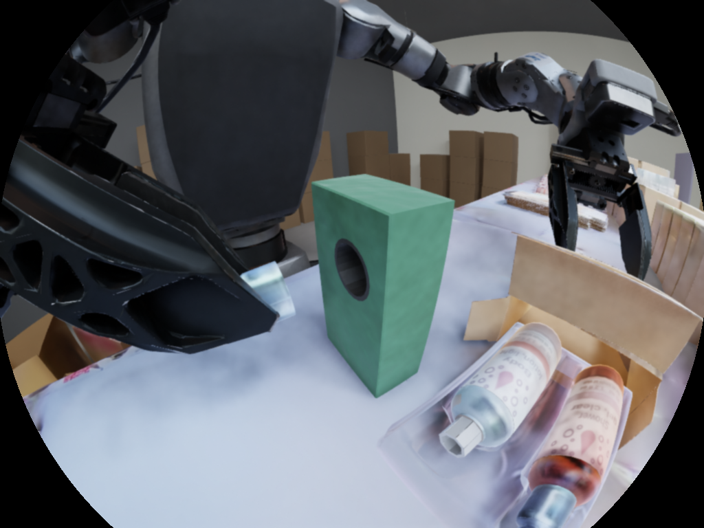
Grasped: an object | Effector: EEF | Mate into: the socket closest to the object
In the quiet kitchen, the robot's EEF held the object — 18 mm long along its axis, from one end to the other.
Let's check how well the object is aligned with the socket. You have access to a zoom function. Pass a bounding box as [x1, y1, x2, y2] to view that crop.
[190, 190, 370, 370]
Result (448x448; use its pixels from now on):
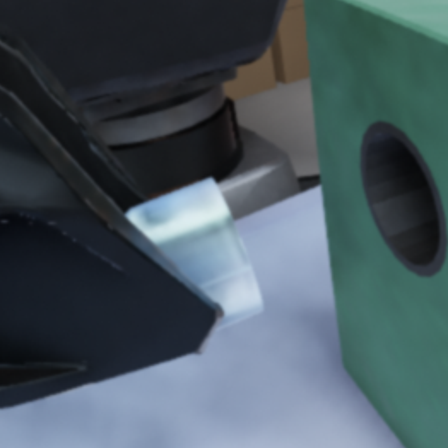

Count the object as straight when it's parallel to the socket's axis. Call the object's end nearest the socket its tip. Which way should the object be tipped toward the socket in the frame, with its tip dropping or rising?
dropping

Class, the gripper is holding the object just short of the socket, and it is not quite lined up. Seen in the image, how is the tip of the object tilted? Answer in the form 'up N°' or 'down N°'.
up 3°

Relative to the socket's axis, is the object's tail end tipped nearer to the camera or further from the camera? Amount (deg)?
3 deg further

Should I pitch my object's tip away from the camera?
Yes.
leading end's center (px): (236, 243)
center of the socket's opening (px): (399, 200)
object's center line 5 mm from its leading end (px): (198, 259)
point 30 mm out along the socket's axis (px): (184, 275)
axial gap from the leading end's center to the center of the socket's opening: 22.8 mm
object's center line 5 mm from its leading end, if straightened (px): (198, 257)
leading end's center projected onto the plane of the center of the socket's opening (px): (398, 188)
